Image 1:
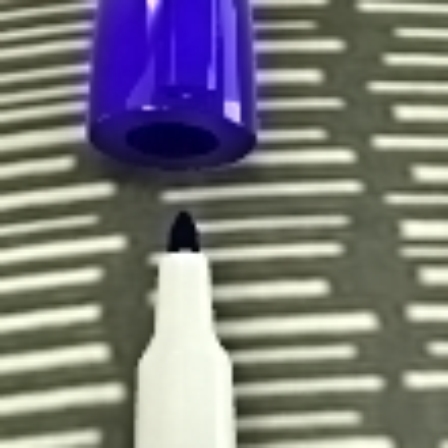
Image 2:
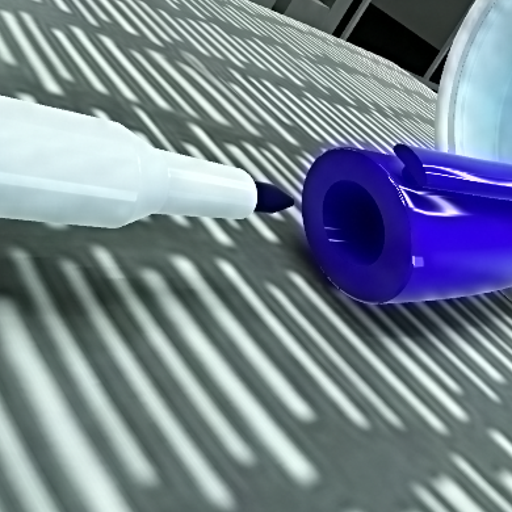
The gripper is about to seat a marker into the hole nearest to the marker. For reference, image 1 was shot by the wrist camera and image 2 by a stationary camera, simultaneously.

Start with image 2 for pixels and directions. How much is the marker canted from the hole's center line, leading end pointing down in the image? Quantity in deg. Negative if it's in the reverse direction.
1
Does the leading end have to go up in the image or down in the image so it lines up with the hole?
down
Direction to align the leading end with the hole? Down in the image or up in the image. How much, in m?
0.0018 m down
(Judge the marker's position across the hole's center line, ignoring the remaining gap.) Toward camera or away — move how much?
3.0 mm away from the camera.
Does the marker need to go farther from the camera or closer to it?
Farther from the camera, by 3.0 mm.
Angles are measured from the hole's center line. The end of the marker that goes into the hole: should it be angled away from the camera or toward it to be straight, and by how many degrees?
Toward the camera, 2°
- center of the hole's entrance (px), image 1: (172, 139)
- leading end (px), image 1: (183, 210)
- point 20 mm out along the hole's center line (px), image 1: (170, 266)
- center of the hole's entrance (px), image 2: (353, 223)
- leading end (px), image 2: (293, 201)
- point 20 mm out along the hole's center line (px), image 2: (225, 212)
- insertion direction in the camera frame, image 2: [0.62, 0.11, 0.78]
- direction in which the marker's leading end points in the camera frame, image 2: [0.59, 0.14, 0.79]
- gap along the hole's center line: 0.0132 m
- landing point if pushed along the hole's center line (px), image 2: (372, 210)
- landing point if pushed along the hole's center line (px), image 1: (184, 127)
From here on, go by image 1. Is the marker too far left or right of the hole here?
right
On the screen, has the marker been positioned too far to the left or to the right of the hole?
It has been positioned too far to the right.
